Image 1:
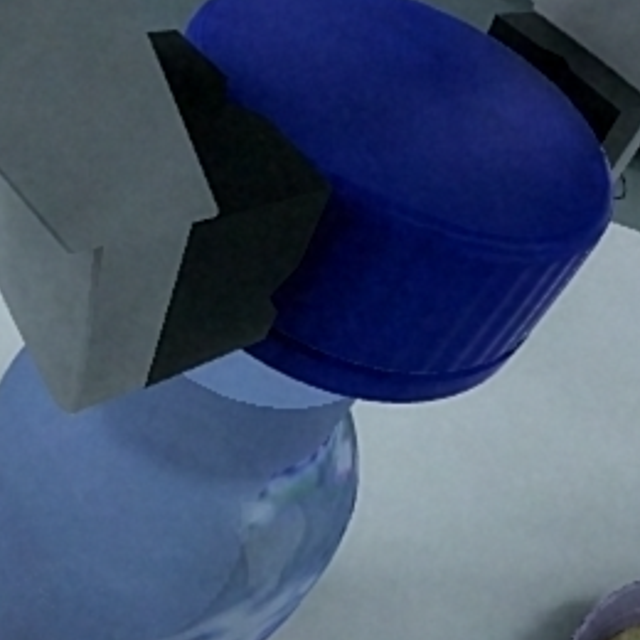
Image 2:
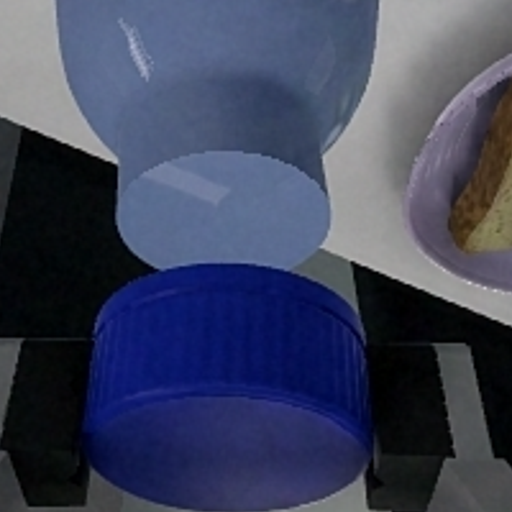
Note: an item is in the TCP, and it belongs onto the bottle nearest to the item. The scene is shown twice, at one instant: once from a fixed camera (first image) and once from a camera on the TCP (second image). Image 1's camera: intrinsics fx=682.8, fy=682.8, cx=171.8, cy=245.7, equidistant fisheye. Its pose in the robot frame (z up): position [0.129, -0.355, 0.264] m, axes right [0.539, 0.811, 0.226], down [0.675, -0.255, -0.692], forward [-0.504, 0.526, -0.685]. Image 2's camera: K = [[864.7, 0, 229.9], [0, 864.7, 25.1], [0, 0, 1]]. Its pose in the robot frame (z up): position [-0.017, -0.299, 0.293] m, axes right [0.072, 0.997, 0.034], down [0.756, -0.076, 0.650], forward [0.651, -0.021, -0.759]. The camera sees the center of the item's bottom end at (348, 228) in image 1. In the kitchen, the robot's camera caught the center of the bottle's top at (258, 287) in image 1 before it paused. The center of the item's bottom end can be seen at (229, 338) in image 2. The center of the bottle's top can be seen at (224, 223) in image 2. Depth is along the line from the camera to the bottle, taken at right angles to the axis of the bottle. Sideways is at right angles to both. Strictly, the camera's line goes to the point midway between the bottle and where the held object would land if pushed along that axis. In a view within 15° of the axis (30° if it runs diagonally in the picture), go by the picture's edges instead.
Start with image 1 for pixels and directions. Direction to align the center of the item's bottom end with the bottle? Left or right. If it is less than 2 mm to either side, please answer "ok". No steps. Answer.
Left

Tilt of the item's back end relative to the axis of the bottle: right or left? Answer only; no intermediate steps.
Left

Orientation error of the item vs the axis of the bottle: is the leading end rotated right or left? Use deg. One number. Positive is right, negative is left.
2

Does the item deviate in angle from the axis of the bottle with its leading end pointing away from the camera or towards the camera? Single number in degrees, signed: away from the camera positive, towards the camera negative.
3

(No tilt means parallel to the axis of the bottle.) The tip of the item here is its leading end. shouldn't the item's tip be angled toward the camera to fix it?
yes

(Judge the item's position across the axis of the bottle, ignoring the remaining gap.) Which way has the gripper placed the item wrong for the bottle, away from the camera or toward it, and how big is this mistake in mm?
Toward the camera, 3.5 mm.
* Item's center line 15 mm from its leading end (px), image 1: (405, 105)
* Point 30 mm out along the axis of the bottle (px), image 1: (357, 72)
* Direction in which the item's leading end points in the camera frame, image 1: [-0.17, 0.68, 0.71]
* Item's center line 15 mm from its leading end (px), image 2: (226, 438)
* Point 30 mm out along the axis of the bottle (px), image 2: (230, 407)
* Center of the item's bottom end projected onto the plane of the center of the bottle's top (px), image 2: (226, 248)
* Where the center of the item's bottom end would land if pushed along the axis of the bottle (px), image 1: (291, 329)

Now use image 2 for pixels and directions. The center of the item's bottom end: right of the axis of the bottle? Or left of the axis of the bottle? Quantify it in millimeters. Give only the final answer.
Right, 0.2 mm
